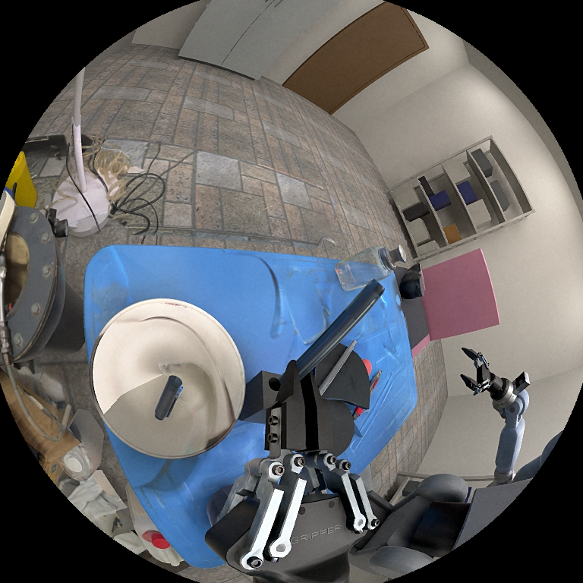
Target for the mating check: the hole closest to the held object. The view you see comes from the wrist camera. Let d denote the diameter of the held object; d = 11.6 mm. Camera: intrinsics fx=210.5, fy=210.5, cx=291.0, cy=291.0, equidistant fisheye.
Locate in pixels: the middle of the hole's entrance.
[275, 384]

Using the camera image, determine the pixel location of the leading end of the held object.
[285, 382]

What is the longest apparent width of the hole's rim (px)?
15

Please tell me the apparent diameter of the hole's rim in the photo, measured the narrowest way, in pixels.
11

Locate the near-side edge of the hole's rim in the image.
[270, 387]

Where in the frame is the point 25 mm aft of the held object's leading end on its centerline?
[308, 360]

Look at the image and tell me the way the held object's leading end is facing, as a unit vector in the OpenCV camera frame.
[-0.60, 0.75, 0.28]

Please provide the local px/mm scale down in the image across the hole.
1.2

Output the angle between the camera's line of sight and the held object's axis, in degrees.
54

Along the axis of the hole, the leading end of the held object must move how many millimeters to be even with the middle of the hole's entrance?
27.7 mm

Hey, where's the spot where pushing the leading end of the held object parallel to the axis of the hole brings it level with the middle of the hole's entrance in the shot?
[266, 395]

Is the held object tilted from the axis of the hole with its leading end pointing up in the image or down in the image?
down

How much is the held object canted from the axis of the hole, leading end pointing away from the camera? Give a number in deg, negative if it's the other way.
-12

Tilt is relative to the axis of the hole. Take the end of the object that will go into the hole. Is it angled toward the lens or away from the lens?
Toward the lens

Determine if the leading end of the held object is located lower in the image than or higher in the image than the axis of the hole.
lower

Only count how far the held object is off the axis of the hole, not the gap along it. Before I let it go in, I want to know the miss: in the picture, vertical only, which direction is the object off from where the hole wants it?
Down

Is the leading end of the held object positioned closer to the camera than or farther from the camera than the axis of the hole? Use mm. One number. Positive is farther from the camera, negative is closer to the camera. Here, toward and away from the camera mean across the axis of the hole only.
-14.2

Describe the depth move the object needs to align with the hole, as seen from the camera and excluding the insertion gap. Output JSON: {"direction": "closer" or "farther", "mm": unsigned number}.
{"direction": "farther", "mm": 14.2}

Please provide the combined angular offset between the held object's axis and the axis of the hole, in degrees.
13

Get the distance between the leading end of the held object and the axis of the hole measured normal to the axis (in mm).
14.7
